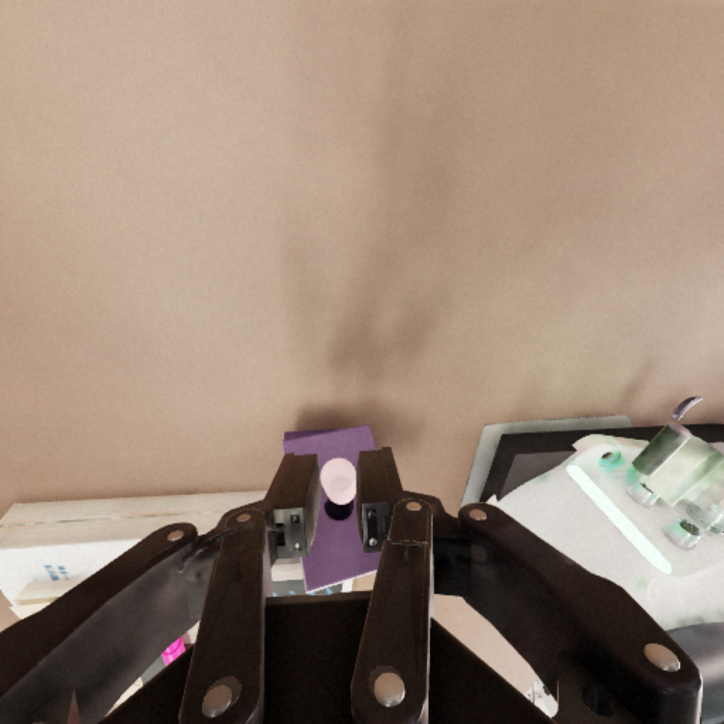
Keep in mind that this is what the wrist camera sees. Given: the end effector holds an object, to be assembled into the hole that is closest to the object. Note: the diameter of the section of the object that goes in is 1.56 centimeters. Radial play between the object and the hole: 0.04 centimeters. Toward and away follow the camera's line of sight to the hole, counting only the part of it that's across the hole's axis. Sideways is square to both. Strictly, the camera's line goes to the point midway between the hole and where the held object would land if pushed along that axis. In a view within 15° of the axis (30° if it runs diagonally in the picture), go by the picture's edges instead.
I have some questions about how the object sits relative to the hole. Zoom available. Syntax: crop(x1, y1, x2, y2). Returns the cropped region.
crop(260, 400, 410, 550)
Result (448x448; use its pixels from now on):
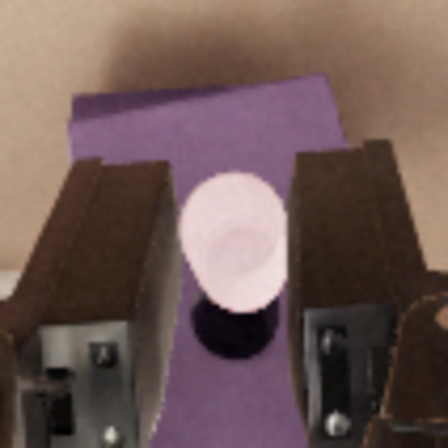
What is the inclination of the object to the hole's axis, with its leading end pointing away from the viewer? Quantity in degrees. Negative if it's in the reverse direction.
9
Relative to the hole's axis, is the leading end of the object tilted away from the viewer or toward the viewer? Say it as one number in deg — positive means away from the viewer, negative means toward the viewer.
9
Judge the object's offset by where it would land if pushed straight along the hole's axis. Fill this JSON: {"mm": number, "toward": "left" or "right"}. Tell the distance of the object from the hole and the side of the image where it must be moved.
{"mm": 2.1, "toward": "right"}
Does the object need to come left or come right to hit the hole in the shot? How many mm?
Right, 2.1 mm
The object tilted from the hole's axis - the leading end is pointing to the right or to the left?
right
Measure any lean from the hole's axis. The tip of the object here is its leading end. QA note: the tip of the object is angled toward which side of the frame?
Right
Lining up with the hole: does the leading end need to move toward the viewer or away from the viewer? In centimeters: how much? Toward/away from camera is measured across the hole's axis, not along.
toward, 0.25 cm
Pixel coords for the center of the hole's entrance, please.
(235, 312)
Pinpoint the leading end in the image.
(243, 263)
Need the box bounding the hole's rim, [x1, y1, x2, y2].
[191, 267, 279, 360]
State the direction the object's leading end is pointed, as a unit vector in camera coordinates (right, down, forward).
[0.00, 0.48, 0.88]
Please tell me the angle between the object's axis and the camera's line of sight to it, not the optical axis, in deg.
10 degrees
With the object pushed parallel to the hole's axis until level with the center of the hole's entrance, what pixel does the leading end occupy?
(230, 294)
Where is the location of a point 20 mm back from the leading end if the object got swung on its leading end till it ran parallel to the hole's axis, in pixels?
(257, 226)
